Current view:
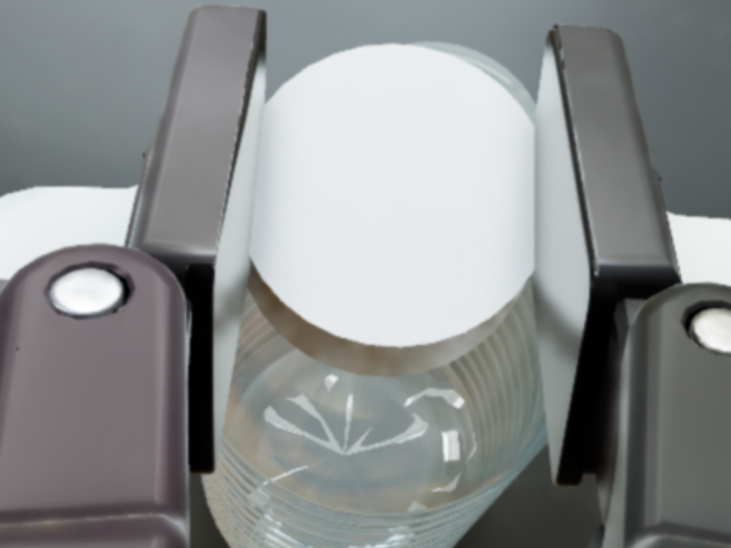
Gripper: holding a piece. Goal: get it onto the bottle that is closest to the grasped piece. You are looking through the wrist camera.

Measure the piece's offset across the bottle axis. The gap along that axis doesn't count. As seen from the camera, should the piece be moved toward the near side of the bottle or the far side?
far
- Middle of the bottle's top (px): [434, 144]
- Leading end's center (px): [386, 228]
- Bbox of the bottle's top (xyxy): [319, 41, 548, 255]
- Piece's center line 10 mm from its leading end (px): [394, 195]
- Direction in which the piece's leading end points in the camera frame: [-0.15, 0.45, 0.88]
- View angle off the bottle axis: 22.7°
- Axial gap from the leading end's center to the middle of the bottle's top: 7.8 mm
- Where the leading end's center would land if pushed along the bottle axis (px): [381, 252]
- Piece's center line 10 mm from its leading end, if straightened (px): [394, 194]
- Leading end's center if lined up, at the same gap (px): [442, 116]
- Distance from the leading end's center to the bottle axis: 13.6 mm
